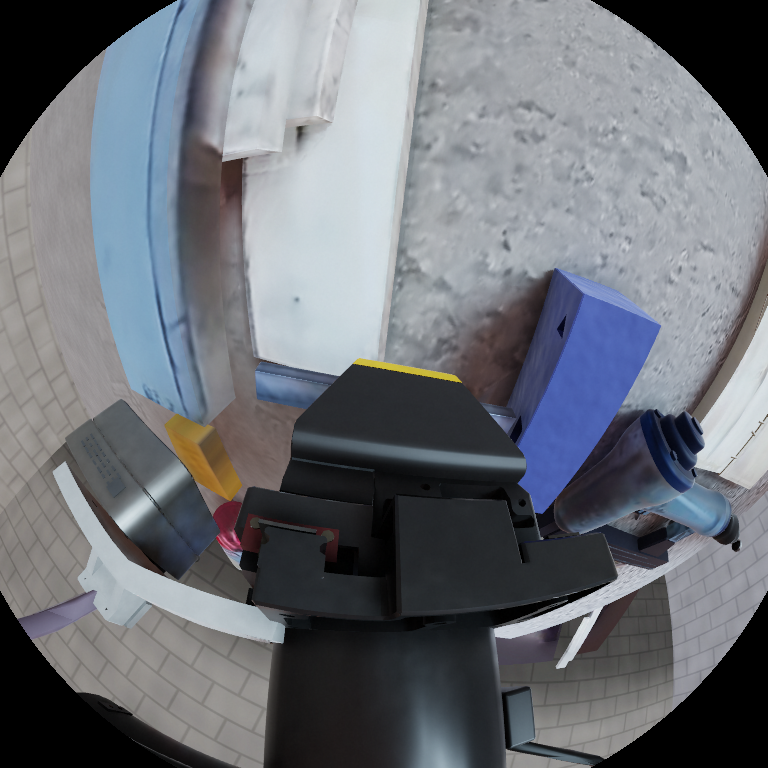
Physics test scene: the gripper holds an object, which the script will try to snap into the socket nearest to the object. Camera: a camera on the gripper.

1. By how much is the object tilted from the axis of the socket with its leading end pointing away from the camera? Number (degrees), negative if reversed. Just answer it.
17
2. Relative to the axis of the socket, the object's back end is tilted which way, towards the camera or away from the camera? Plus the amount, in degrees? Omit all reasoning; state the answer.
Towards, 17°
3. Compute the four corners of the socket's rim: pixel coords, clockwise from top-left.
(520, 414), (522, 430), (506, 459), (506, 443)
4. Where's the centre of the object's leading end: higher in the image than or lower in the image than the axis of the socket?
Higher
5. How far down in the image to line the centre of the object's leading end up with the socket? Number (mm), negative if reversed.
5.2
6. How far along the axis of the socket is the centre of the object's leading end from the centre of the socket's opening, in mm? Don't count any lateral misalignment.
3.8 mm
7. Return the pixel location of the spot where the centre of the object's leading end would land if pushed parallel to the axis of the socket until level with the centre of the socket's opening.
(514, 426)
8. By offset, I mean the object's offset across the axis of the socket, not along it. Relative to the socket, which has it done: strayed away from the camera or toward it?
away
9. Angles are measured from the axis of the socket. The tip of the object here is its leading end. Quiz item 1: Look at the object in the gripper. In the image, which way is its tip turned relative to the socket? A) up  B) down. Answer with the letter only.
A
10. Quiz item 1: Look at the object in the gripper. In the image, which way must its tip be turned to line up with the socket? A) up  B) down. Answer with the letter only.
B
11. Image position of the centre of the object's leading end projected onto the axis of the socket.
(506, 435)
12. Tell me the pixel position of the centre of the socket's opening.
(513, 437)
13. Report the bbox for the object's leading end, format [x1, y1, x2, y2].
[498, 407, 517, 442]
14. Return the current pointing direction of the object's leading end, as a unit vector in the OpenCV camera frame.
[0.98, 0.18, 0.11]
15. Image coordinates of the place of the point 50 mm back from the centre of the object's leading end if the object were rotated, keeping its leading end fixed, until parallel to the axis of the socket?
(412, 400)
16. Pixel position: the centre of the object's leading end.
(507, 425)
